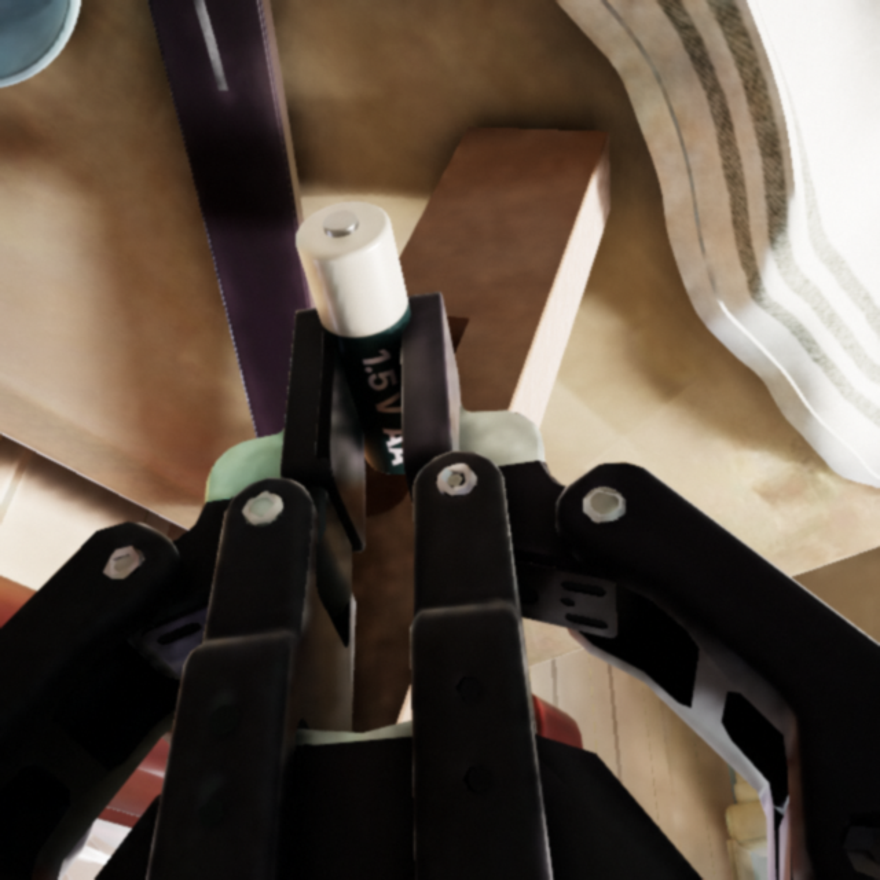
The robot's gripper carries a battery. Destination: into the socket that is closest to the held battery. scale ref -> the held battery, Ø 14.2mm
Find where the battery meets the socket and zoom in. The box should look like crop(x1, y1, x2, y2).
crop(180, 220, 620, 660)
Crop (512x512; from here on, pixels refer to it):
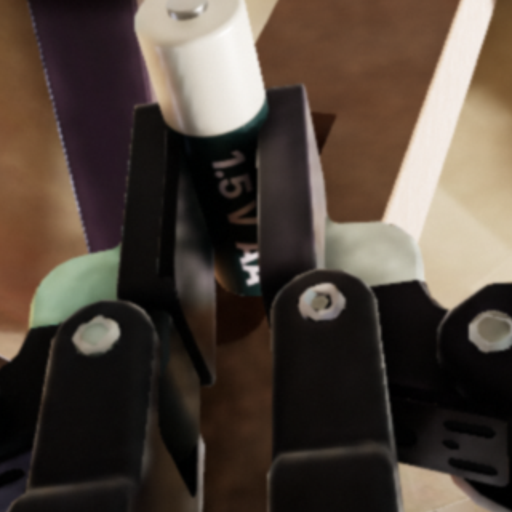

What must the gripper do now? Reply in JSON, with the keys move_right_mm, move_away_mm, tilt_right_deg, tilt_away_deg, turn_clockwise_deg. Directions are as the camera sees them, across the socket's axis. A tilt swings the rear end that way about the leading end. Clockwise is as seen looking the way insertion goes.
{"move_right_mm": -7.5, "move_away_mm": -2.9, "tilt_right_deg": -1, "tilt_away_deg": -2, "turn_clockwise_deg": 0}

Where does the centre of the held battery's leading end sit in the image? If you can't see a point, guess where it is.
(258, 267)

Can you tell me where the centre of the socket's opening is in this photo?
(221, 305)

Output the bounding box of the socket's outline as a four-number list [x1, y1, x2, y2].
[174, 267, 269, 344]

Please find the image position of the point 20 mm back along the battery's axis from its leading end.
(234, 176)

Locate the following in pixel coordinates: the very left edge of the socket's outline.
(175, 320)

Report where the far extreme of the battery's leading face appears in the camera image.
(248, 237)

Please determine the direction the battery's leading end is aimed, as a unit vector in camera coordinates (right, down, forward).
[0.15, 0.67, 0.73]

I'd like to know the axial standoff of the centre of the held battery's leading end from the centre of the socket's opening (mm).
2.8

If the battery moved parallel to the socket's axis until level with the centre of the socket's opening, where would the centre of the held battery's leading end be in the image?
(262, 277)

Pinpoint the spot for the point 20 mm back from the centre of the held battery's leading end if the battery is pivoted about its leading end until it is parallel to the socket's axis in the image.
(233, 180)
